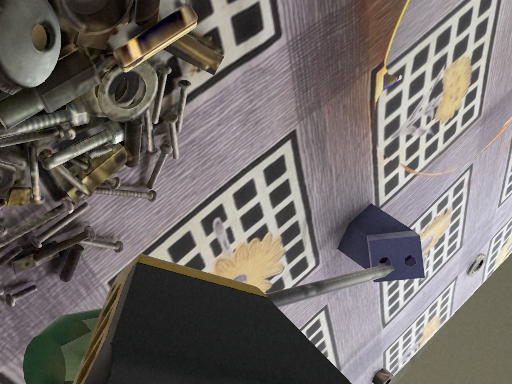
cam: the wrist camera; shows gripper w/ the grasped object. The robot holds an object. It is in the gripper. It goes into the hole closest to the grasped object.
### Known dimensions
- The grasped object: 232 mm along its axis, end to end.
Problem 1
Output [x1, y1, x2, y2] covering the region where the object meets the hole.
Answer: [350, 200, 450, 300]
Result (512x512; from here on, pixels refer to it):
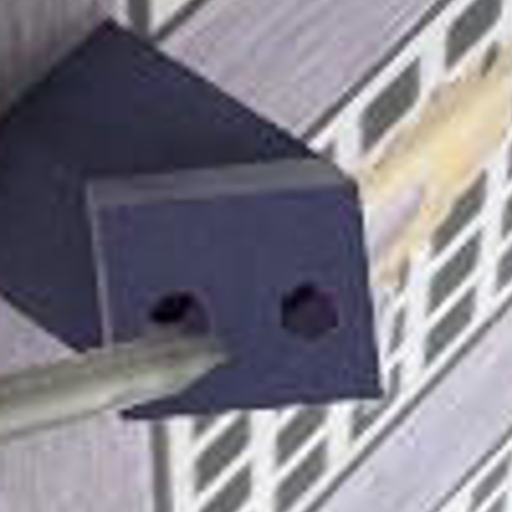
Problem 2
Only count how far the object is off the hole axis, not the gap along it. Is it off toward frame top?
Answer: Yes
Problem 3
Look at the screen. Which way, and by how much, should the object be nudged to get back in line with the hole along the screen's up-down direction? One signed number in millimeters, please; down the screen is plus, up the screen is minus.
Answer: +1.3 mm
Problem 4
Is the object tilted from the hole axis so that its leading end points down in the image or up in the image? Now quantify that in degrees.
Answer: Down, 2°
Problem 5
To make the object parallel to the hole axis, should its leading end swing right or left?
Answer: Left
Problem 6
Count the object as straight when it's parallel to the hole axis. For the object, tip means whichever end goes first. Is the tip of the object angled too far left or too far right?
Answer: Too far right
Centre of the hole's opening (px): (178, 325)
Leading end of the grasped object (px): (216, 350)
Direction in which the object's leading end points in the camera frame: [0.54, 0.02, 0.84]
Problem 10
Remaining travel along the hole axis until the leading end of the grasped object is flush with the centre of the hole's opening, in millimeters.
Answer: Unclear when looking along the axis: probably 19 to 58 mm. A side view would help.
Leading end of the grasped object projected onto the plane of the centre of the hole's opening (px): (197, 315)
